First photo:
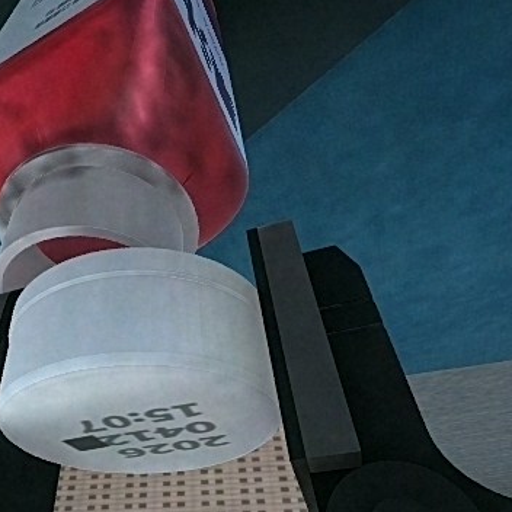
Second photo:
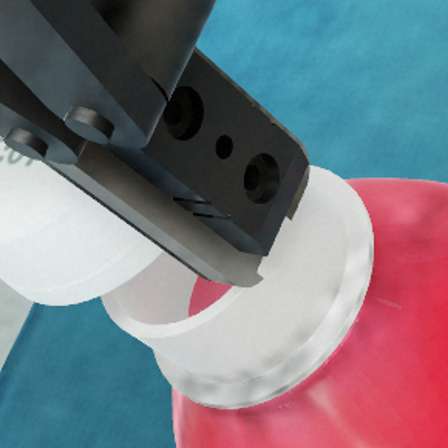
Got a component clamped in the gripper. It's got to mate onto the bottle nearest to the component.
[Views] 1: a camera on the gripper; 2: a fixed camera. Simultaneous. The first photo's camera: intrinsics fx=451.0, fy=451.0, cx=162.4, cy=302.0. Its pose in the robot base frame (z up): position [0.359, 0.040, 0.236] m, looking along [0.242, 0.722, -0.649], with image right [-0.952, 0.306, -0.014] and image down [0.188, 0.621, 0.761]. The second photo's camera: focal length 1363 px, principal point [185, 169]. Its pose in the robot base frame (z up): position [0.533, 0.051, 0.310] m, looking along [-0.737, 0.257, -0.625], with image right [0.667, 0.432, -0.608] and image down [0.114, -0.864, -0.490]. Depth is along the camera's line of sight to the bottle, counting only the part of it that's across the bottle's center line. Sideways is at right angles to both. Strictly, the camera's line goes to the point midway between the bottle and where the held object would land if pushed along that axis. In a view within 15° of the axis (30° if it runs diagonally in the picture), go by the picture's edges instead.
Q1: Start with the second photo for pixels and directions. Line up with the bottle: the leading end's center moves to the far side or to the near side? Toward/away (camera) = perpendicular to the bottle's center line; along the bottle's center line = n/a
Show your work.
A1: The second photo: leading end at [109, 185], bottle at [186, 228]
The first photo: leading end at [142, 332], bottle at [89, 300]
Let g be the gap along the axis, d the offset away from the second photo's camera, and s the offset downward in the second photo
s ≈ 1.7 mm
In the second photo it looks 12.7 mm out along the axis: 0.76 g + 0.65 d = 12.7
In the first photo it looks 9.1 mm across the axis (right is positive): 0.97 d - 0.24 s = 9.1
Solving: g = 8.3 mm, d = 9.8 mm
Answer: near side

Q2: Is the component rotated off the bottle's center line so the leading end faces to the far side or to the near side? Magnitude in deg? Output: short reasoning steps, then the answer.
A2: If it were straight, the component would be seen about 53° from end-on
It's seen about 55° from end-on
Its tail end leans 55 - 53 = 2° to the far side, so its leading end points to the near side
Answer: near side, 2 deg
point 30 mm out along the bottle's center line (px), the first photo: [62, 470]
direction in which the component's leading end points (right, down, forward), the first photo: [-0.02, -0.80, 0.60]
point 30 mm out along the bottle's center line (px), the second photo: [45, 121]
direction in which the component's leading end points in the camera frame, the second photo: [0.58, 0.55, 0.60]
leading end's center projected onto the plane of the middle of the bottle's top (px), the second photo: [145, 212]
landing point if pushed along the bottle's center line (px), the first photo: [144, 294]
